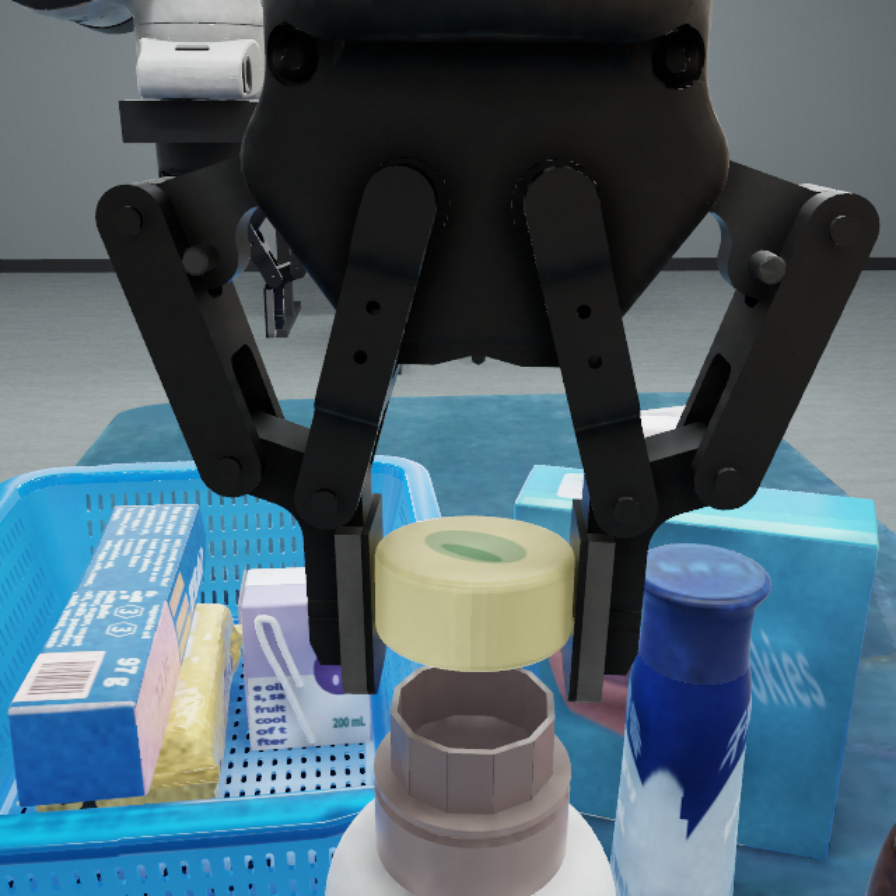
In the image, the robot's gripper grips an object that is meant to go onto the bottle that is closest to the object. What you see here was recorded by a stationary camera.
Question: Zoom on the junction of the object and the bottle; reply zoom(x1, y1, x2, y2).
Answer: zoom(290, 500, 600, 810)
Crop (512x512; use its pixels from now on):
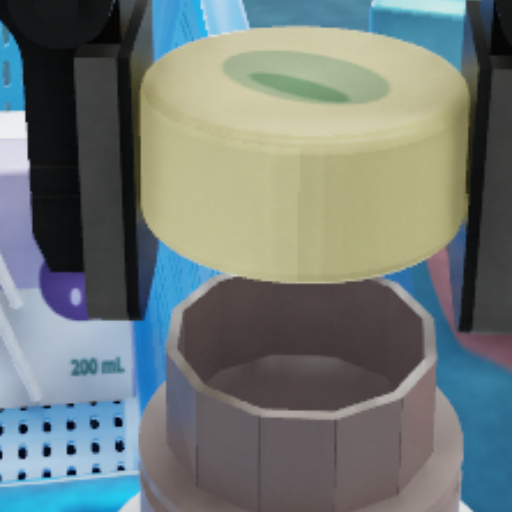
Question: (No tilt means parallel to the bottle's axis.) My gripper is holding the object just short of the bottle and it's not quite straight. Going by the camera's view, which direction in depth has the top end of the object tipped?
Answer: Away from the camera
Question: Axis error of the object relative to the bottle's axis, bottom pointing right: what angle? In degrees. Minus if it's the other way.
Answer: 0
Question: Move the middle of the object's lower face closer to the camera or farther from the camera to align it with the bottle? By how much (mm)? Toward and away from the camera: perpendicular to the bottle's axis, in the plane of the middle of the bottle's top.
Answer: closer, 4.2 mm
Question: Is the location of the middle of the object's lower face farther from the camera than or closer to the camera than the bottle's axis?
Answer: farther
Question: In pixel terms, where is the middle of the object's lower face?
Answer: (302, 211)
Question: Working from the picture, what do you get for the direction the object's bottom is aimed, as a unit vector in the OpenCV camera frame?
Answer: [-0.01, 0.97, 0.26]
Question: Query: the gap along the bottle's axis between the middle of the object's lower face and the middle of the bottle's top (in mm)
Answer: 15.1 mm
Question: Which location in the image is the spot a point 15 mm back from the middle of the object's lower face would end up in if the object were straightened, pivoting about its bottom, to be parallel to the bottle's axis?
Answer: (303, 103)
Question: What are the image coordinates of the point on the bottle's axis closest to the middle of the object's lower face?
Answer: (302, 228)
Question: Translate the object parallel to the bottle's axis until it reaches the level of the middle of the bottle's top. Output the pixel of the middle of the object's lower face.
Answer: (300, 314)
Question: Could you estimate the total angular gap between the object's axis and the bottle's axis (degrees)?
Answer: 5°
